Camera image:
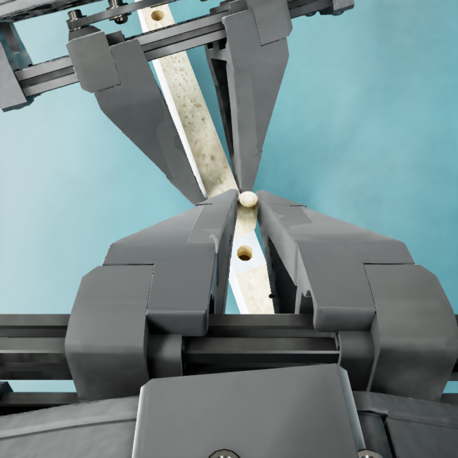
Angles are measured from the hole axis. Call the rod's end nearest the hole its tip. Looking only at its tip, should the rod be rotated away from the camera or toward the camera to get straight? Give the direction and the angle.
Away from the camera, 4°
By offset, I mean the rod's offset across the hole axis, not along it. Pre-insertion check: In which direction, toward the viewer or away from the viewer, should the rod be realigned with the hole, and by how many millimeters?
Toward the viewer, 2.3 mm
